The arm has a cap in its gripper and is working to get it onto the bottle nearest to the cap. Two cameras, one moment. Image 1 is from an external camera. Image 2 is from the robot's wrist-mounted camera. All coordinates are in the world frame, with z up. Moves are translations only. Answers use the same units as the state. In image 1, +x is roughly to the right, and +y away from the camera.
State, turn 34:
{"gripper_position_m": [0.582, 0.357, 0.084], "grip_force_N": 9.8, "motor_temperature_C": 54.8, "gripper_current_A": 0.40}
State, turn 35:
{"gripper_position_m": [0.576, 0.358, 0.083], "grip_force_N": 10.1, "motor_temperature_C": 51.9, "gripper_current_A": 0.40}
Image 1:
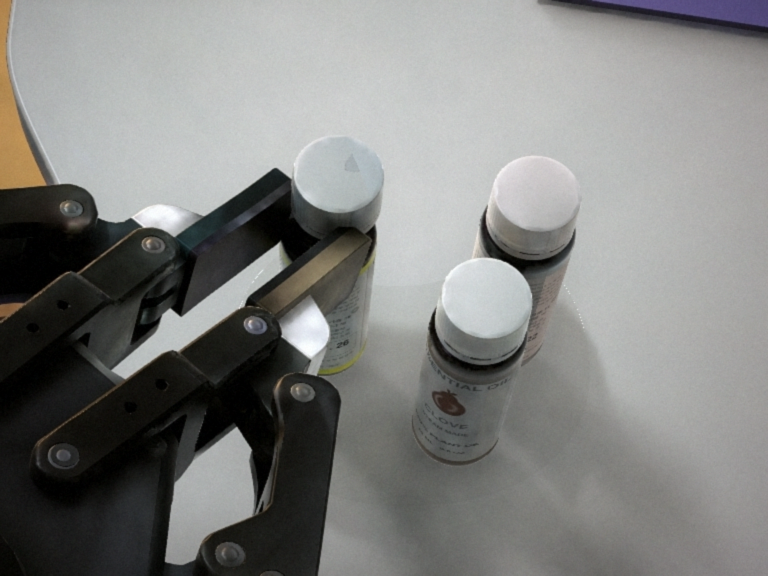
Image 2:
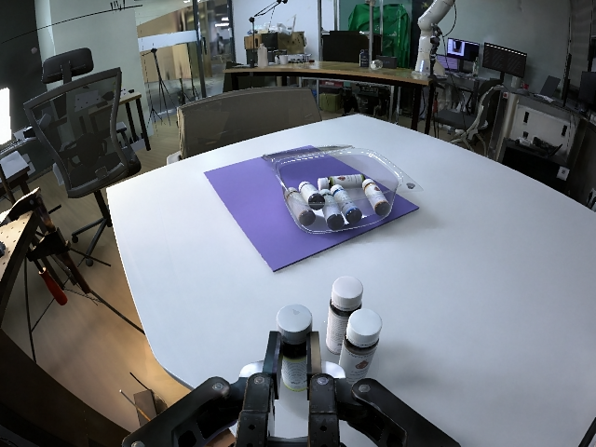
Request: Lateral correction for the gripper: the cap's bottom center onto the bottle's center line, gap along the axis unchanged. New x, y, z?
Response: [0.575, 0.356, 0.083]
